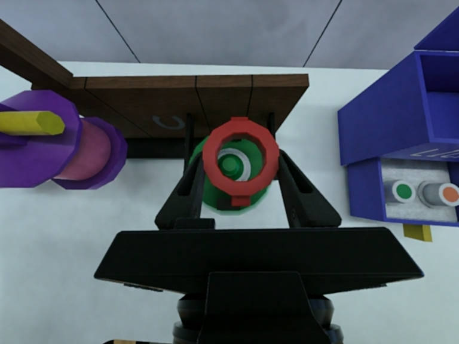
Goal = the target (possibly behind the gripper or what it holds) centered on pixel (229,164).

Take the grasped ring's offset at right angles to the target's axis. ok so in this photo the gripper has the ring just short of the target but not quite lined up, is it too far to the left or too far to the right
too far to the right
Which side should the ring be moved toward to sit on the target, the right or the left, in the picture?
left
